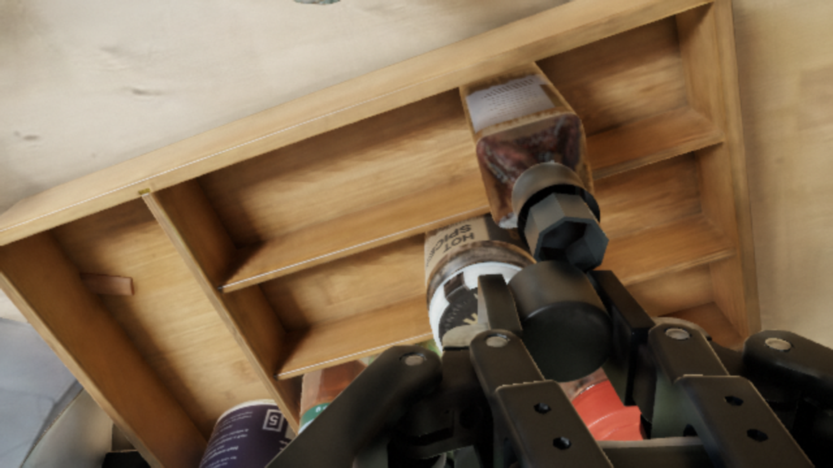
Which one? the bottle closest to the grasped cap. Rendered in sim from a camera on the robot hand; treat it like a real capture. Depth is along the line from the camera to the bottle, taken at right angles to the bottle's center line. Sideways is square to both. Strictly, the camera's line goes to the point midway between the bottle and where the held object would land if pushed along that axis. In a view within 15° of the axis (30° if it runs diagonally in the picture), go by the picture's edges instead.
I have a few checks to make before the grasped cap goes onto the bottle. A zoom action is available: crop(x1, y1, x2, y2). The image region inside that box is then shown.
crop(450, 140, 690, 380)
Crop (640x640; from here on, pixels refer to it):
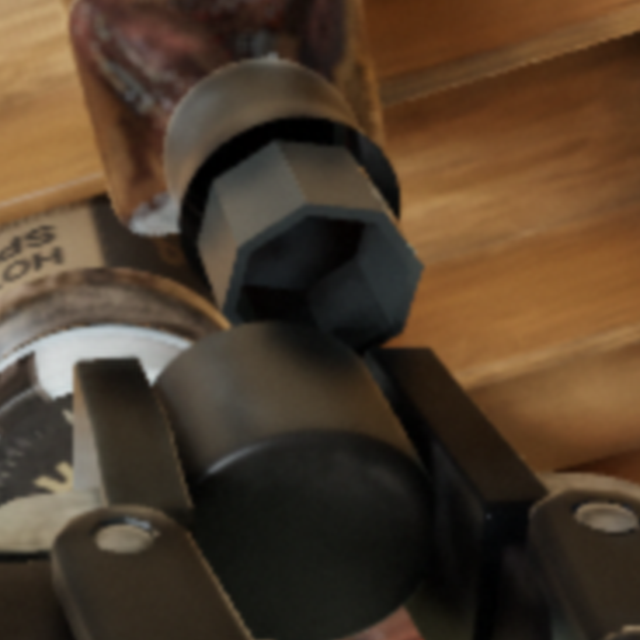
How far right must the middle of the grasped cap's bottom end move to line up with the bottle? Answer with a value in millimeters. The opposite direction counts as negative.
11.5
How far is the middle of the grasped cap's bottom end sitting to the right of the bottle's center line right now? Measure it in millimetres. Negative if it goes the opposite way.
-11.5
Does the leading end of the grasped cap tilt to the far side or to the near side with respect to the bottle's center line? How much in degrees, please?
near side, 1 deg
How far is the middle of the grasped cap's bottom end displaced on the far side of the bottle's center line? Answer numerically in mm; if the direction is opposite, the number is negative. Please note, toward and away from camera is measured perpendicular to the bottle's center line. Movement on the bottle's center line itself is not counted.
8.2
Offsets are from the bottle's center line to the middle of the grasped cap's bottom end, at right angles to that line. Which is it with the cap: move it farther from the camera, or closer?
Move it closer to the camera, 8.2 mm.
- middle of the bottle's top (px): [322, 290]
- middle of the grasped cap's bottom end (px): [257, 424]
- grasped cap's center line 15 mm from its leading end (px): [290, 512]
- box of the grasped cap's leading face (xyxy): [136, 320, 378, 519]
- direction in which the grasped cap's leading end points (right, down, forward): [-0.02, -0.49, 0.87]
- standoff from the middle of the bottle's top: 7.3 mm
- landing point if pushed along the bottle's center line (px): [244, 386]
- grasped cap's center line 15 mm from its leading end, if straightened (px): [288, 511]
